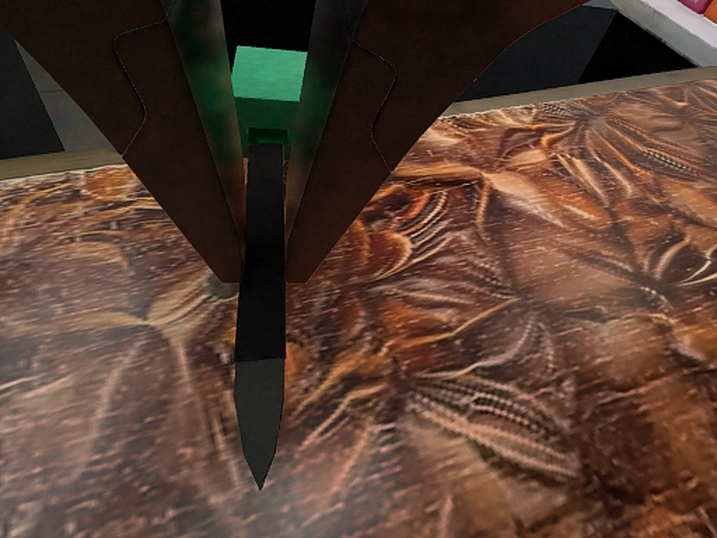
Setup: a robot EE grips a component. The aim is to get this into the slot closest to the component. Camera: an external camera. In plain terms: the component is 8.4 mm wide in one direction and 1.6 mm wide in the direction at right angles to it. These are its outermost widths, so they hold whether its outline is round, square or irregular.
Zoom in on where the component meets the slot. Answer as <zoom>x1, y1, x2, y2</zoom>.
<zoom>160, 80, 310, 230</zoom>
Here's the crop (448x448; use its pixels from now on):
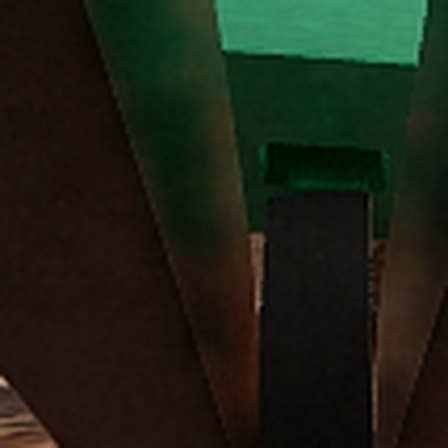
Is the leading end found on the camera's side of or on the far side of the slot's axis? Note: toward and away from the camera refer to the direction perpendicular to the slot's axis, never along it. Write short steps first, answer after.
Leading end at (319, 199), slot at (325, 167)
Gap along the axis ≈ 0.5 mm
Pushed straight in, it lands at (319, 196)
Its miss has a component of 29.0 px away from the camera
Scale that way ≈ 11.27 px/mm
Offset = 29.0 / 11.27 = 2.6 mm
Final answer: Far side
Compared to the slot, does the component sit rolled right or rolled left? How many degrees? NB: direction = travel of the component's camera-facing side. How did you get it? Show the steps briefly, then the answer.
Across its leading end, its midline runs from (268, 202) to (370, 195)
Matched to the slot, that would run from (267, 196) to (371, 202)
So it's rolled about 9° left
Final answer: Left, 9 degrees
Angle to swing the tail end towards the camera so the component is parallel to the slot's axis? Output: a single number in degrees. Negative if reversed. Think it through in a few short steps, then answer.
Leading end at (319, 199)
20 mm back along its center line: (314, 358)
If it were straight, that would be at (316, 325)
The difference has a component of 33.8 px away from the camera
At about 11.76 px/mm, that's 33.8 / 11.76 = 2.9 mm
Its tail end leans asin(2.9 / 20) = 8° that way, so its leading end points towards the camera
Final answer: 8
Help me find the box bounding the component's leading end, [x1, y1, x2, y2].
[268, 188, 370, 209]
